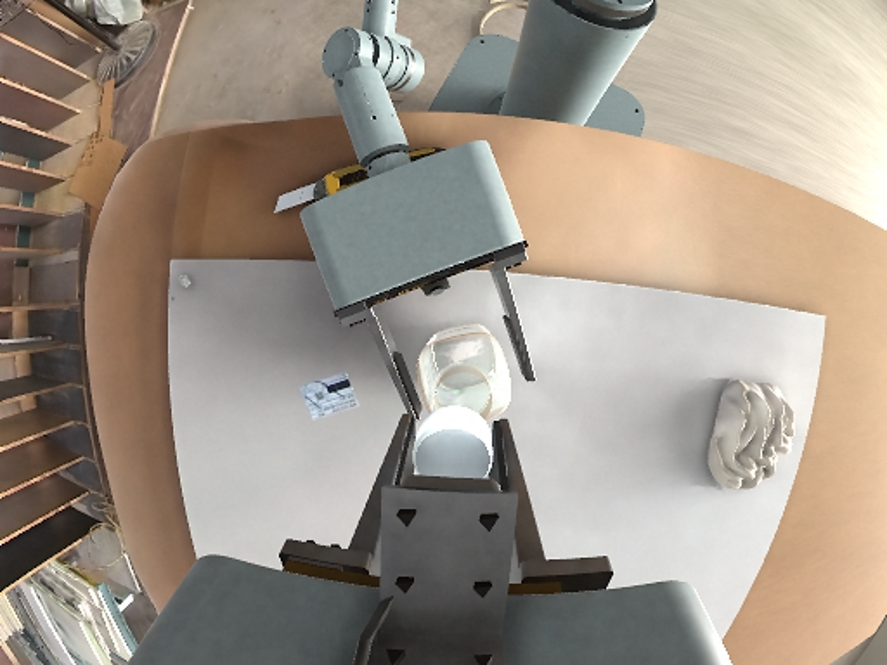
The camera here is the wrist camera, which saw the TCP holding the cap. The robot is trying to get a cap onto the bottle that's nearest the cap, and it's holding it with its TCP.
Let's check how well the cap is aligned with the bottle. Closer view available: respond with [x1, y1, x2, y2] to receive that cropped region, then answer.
[370, 320, 550, 500]
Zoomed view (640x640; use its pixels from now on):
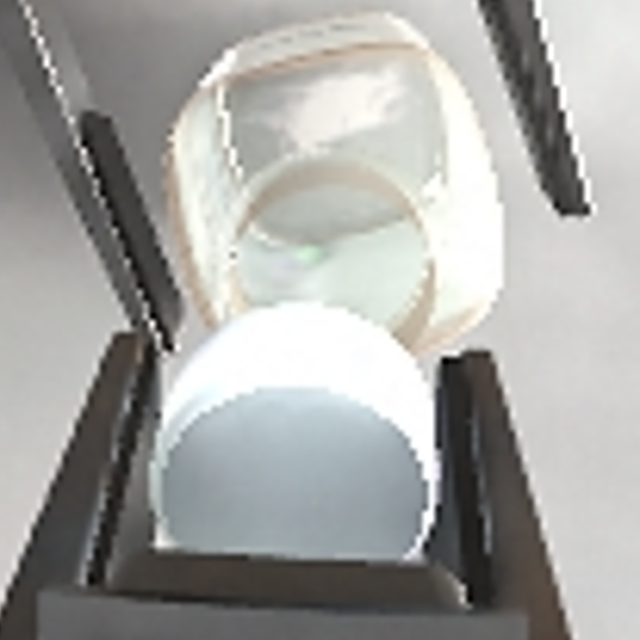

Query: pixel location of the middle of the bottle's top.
[332, 287]

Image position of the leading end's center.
[298, 422]

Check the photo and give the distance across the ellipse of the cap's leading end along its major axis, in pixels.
265

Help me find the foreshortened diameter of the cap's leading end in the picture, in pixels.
224

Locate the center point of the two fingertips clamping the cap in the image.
[297, 434]

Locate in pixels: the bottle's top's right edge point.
[437, 288]

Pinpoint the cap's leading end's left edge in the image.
[166, 417]

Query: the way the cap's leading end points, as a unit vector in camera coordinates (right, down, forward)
[0.06, -0.25, 0.97]

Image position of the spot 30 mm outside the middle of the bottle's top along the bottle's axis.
[333, 343]

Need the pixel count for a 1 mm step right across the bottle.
6.4

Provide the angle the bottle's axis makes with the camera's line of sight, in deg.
15

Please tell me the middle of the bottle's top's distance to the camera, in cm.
22.1 cm

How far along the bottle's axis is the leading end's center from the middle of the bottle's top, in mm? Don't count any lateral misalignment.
Unclear from nearly end-on: about 14 to 37 mm. A side view would settle it.

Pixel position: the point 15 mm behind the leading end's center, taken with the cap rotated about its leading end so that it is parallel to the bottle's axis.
[296, 461]

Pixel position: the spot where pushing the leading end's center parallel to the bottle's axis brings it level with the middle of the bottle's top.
[301, 364]

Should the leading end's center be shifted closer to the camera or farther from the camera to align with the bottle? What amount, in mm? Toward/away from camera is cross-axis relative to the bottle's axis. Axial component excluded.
13 mm closer

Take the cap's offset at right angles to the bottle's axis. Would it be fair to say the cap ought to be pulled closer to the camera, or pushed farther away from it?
pulled

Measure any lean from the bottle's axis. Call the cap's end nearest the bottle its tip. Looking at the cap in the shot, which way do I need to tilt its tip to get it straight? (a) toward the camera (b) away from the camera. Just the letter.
b
